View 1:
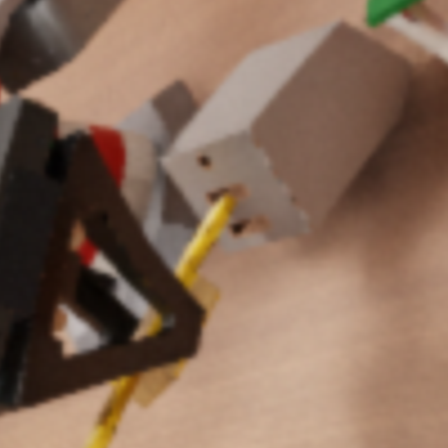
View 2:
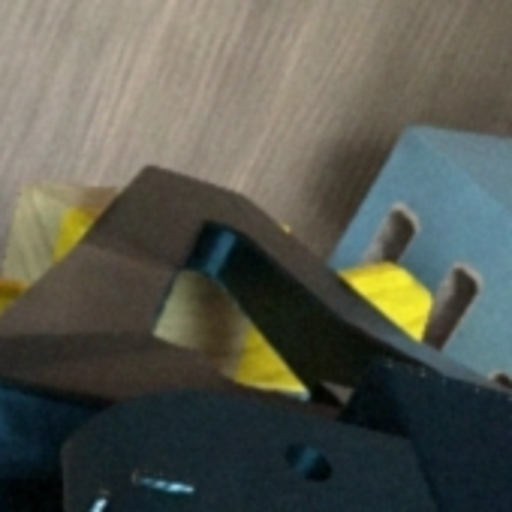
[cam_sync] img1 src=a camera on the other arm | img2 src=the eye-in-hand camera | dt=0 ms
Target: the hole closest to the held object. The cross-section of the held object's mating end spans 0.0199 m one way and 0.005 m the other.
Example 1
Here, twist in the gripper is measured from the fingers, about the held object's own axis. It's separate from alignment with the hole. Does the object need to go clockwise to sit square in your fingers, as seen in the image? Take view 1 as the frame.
Yes

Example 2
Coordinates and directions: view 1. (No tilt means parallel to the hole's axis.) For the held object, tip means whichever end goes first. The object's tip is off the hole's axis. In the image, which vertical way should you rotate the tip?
Down

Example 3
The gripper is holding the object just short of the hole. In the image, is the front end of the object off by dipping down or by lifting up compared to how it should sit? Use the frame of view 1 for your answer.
up

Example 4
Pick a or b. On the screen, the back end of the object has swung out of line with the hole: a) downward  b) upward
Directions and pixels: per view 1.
a

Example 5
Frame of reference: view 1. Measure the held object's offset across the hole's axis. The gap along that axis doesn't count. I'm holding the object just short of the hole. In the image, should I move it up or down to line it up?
up

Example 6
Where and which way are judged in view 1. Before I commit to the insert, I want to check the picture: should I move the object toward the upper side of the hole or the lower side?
Move it toward the upper side in the picture.

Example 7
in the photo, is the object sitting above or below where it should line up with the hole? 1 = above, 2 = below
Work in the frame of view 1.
2

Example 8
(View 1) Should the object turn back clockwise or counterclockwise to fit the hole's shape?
clockwise
